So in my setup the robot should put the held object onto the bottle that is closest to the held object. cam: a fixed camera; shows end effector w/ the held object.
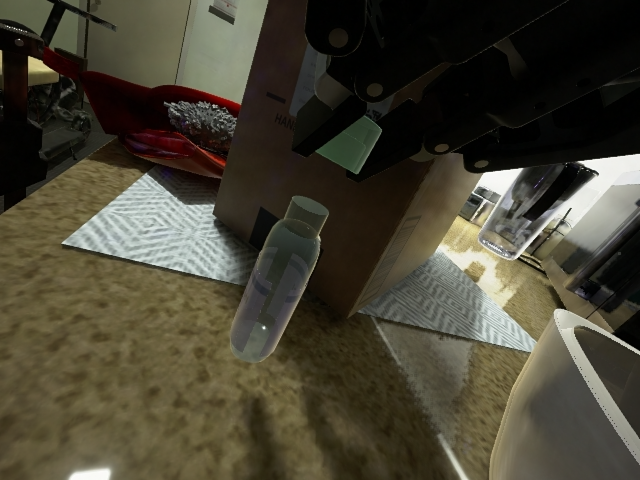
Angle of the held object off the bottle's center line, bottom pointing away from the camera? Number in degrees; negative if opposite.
-8
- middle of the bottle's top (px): (310, 205)
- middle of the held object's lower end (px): (333, 161)
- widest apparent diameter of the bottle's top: 40 px
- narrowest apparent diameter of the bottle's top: 12 px
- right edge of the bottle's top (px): (329, 213)
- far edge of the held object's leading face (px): (333, 161)
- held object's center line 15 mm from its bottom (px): (350, 129)
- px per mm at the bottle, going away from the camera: 0.6
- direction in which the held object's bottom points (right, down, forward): [-0.47, 0.85, 0.26]
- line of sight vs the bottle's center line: 73°

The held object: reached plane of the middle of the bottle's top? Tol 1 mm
no
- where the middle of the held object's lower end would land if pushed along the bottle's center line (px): (313, 206)
